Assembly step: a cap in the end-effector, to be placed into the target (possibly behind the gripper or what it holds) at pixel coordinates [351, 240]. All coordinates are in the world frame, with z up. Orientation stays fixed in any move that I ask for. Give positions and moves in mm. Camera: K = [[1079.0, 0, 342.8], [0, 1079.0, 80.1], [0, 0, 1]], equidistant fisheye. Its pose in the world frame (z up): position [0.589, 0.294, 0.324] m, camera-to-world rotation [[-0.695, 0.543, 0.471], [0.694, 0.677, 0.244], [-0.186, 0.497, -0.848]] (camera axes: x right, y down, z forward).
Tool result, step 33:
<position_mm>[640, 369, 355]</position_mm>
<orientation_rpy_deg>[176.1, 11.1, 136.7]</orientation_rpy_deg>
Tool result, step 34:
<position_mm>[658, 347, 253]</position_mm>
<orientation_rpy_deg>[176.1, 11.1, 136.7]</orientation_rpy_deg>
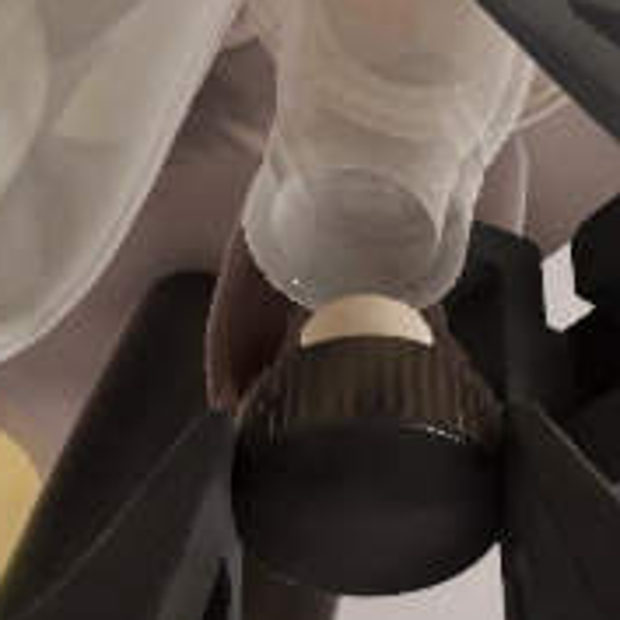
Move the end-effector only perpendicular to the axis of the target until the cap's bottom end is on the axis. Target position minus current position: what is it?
[4, -3, 0]
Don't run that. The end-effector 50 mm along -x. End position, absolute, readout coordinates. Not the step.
[608, 347, 253]
